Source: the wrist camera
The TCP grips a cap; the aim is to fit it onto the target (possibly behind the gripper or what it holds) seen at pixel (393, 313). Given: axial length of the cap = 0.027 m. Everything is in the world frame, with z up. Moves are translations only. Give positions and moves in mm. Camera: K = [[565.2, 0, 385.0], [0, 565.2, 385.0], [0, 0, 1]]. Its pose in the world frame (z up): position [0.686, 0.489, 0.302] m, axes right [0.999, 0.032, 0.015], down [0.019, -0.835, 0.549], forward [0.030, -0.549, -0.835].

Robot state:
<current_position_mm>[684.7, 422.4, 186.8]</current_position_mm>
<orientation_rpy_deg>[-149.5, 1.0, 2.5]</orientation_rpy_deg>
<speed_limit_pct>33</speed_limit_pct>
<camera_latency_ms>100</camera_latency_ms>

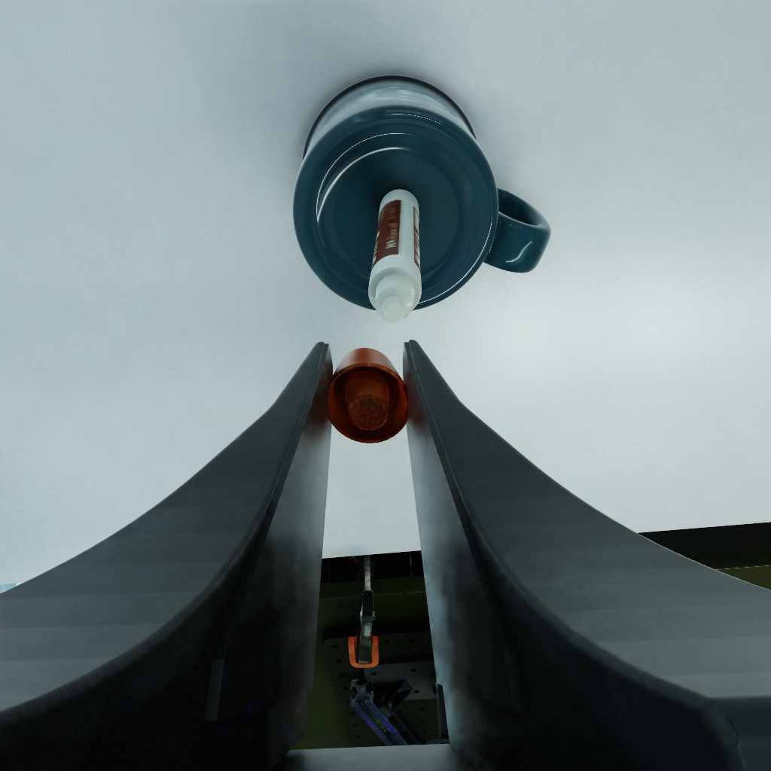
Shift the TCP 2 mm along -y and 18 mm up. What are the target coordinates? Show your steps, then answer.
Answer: Now at [684.7, 422.4, 186.8]
Move by [0.0, -2.0, 18.0]
x: 684.7 + 0.0 = 684.7
y: 422.4 - 2.0 = 420.4
z: 186.8 + 18.0 = 204.8
So: [684.7, 420.4, 204.8]

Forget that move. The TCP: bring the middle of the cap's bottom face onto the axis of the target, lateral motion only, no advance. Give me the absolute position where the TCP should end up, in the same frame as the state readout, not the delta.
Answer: [692.4, 424.5, 186.8]
